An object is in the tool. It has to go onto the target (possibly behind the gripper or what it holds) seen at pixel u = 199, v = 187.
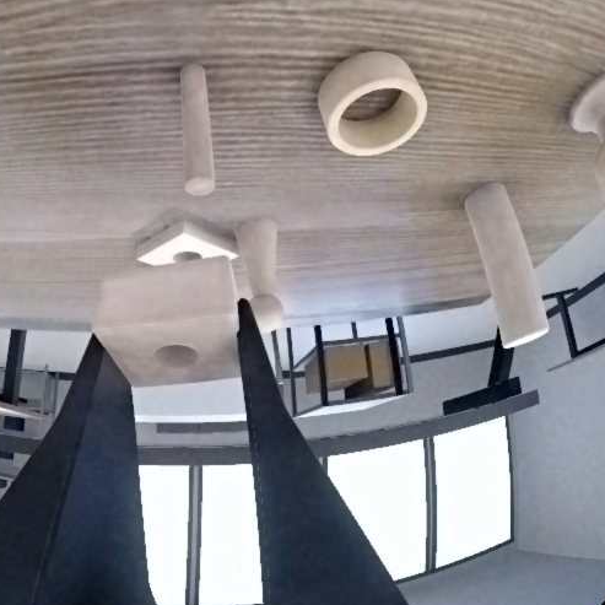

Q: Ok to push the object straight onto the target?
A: Not yet. Tilt the object's back end 18 degrees further from the camera, pivoting on its leading end. Shift the object 6.5 mm to the right and 2.5 mm nearer to the camera. Then push it straight on.

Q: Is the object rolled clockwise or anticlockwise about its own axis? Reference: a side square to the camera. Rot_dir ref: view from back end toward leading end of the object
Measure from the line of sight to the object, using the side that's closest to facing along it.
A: anticlockwise

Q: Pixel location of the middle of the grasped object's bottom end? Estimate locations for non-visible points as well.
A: x=177, y=301

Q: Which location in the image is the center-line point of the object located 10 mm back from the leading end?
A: x=176, y=336

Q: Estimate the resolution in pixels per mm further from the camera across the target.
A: 2.1

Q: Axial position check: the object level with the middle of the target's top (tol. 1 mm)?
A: no

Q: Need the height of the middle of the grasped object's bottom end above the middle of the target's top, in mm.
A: 32.1 mm

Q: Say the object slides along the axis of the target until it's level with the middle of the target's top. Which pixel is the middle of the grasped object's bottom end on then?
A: x=176, y=193

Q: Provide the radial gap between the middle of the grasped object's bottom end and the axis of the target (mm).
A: 7.0 mm
